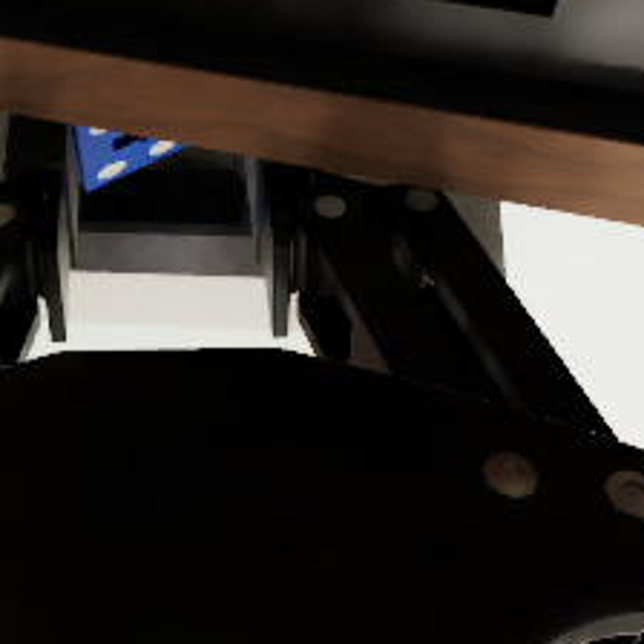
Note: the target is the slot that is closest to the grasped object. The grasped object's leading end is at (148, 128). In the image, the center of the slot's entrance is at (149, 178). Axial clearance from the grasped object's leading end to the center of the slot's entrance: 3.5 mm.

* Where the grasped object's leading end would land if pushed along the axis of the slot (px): (150, 136)

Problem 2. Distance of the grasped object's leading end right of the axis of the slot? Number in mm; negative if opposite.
1.7

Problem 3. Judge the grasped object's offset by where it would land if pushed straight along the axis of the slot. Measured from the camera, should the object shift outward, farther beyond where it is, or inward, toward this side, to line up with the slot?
Inward

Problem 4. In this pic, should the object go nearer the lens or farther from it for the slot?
Nearer

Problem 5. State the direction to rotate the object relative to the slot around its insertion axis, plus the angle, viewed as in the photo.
clockwise, 28.8°
